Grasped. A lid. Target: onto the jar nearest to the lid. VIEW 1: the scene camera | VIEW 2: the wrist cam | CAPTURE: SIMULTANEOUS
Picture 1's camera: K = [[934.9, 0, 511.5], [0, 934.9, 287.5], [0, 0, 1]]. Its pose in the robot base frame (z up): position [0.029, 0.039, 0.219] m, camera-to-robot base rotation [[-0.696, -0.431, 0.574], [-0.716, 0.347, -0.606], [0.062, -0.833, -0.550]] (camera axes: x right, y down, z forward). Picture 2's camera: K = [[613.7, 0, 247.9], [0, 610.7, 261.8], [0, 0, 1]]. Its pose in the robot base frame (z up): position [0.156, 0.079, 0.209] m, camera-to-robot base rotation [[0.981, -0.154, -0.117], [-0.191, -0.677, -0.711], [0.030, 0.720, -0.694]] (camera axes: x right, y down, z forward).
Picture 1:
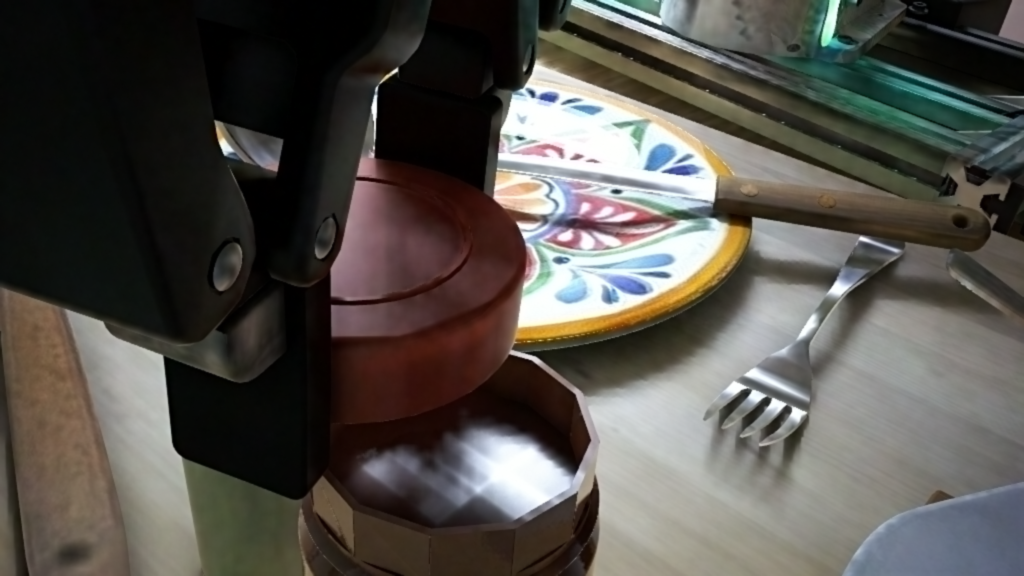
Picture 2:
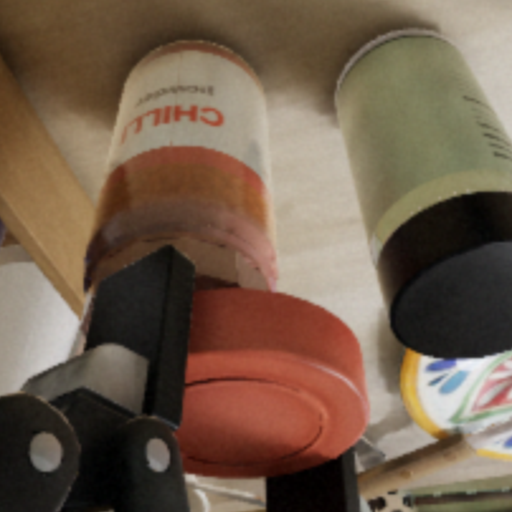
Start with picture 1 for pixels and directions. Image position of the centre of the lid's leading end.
(350, 310)

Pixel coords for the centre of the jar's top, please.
(453, 425)

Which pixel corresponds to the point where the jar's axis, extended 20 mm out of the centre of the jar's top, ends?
(457, 329)

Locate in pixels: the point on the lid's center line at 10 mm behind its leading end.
(350, 259)

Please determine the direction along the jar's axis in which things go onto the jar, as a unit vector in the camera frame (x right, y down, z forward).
[-0.06, 0.83, 0.55]

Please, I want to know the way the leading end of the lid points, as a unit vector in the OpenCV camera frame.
[-0.10, 0.82, 0.56]

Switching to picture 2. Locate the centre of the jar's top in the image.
(177, 334)

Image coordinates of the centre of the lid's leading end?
(237, 366)

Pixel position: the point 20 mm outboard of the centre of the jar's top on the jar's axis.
(173, 402)

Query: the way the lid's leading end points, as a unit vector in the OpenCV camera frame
[0.00, -0.74, 0.68]

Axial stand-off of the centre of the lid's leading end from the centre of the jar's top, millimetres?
18.1 mm

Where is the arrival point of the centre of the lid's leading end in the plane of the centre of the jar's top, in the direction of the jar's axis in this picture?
(236, 304)

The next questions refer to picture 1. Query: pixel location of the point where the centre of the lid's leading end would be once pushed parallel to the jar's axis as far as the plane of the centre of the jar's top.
(353, 395)

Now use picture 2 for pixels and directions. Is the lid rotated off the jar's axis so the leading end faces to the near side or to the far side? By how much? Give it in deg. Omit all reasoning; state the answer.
1° to the near side

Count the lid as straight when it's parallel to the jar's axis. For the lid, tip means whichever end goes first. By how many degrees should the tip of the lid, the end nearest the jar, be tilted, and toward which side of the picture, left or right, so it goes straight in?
2° to the left

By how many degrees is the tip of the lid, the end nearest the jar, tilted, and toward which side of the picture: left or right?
2° to the right

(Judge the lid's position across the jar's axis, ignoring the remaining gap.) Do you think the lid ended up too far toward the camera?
Yes

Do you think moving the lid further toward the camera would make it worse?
Yes

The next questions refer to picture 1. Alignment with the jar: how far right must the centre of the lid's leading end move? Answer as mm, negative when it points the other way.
17.1
